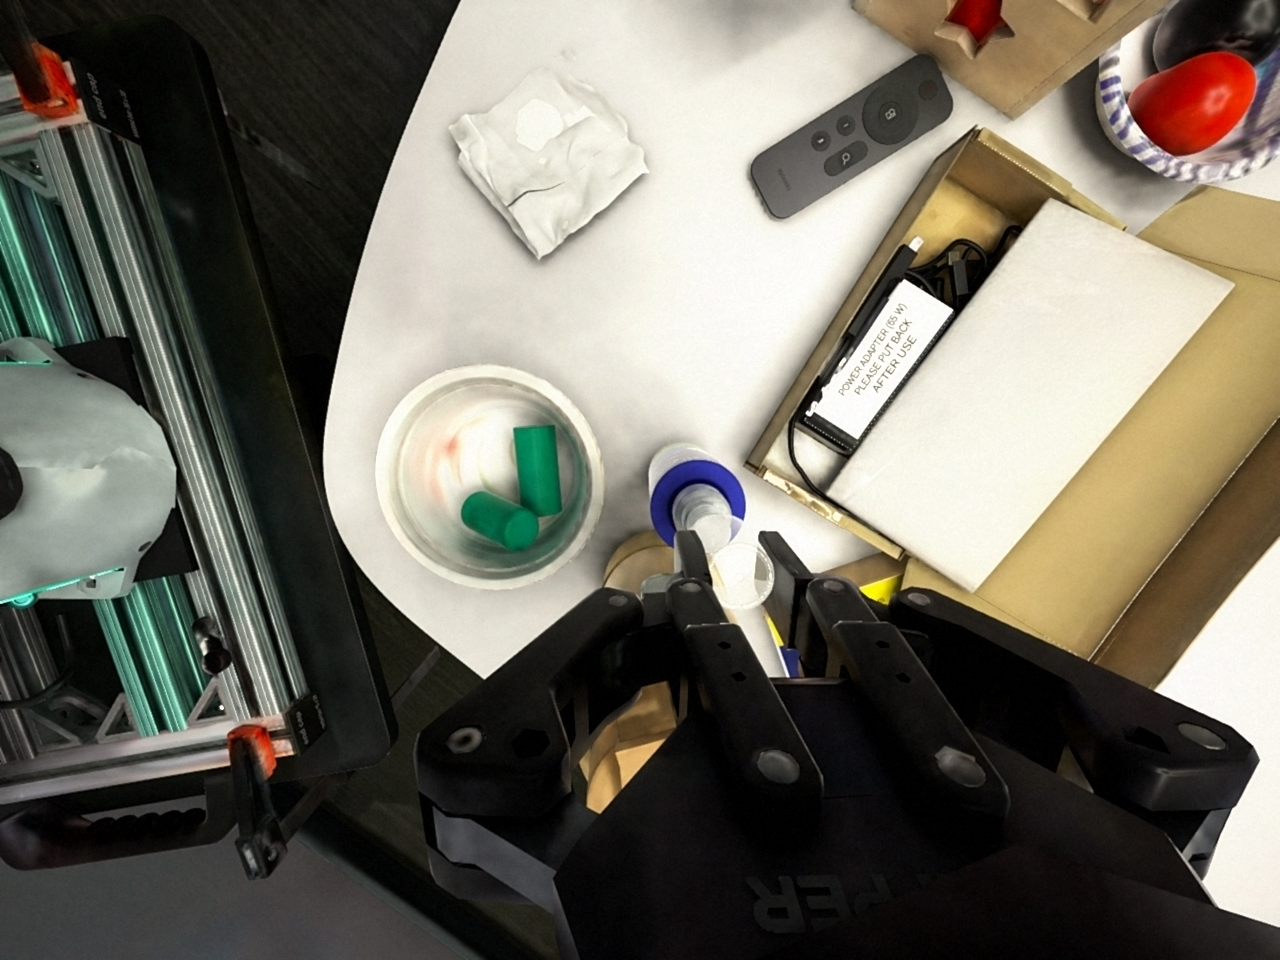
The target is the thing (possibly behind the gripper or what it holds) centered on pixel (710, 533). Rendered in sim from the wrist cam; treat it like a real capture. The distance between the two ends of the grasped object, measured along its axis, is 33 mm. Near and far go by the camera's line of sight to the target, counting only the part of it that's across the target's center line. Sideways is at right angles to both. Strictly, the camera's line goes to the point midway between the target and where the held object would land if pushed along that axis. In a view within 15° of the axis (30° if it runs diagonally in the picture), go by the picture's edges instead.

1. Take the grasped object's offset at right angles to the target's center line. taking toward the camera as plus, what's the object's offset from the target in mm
+2 mm

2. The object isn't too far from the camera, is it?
No, it isn't.

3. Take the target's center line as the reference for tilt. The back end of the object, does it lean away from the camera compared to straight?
No

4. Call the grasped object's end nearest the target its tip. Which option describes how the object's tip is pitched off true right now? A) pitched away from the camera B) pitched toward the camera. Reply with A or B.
A

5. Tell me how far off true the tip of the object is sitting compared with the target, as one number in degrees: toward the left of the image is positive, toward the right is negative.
3°
